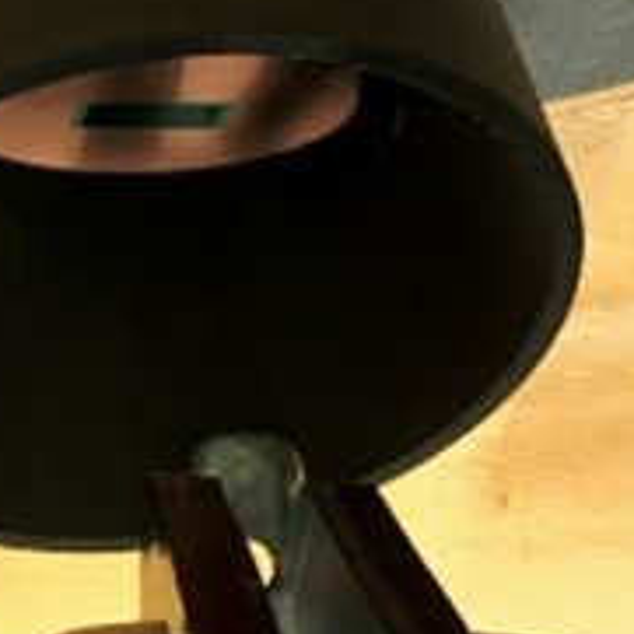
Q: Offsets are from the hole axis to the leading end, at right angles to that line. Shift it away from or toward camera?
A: Away
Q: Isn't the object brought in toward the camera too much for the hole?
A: Yes
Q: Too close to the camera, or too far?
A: Too close.
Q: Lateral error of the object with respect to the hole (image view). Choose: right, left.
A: Right
